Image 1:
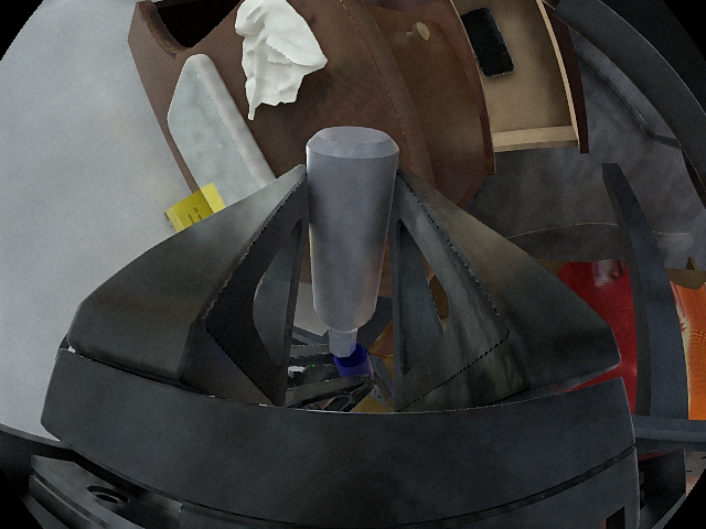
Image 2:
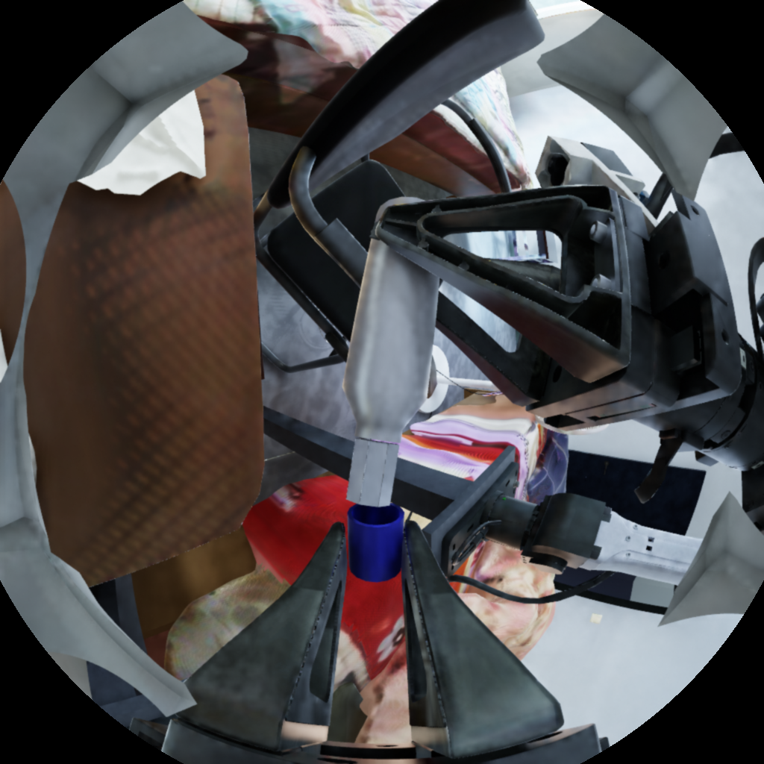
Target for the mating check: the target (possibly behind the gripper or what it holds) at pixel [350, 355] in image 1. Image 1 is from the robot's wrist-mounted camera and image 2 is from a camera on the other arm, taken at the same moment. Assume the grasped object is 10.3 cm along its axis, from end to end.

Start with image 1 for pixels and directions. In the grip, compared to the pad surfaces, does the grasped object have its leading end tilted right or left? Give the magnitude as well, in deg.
Right, 1°
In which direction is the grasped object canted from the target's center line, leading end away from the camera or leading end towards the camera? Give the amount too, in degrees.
Away, 10°
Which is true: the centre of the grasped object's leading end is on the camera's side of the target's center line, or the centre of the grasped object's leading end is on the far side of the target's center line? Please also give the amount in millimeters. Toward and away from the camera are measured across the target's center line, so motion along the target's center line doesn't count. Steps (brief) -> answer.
Image 1: leading end at (341,346), target at (350,355)
Image 2: leading end at (367,500), target at (376,512)
Let g be the gap along the axis, d the offset away from image 1's camera, and s the offset to the right in image 1
s ≈ -2.5 mm
In image 1 it looks 5.9 mm out along the axis: 0.62 g + 0.78 d + 0.01 s = 5.9
In image 2 it looks 3.7 mm out along the axis: 0.88 g - 0.07 d + 0.47 s = 3.7
Solving: g = 5.8 mm, d = 3.0 mm
Answer: Far side, 3.0 mm
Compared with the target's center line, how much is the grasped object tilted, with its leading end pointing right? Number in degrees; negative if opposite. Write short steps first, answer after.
Leading end at (341,346)
50 mm back along its center line: (345,274)
If it were straight, that would be at (314,267)
The difference has a component of 26.5 px right
At about 2.57 px/mm, that's 26.5 / 2.57 = 10.3 mm
Its back end leans asin(10.3 / 50) = 12° that way, so its leading end points left
Answer: -12
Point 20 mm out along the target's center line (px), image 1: (341,330)
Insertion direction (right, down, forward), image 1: [0.19, 0.81, 0.56]
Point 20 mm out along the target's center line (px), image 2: (376,453)
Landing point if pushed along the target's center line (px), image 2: (367,517)
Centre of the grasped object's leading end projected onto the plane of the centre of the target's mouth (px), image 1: (344,353)
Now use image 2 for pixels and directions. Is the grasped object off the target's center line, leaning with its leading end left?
Yes
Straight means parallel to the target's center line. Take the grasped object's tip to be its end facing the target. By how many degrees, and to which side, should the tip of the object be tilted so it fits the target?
8° to the right
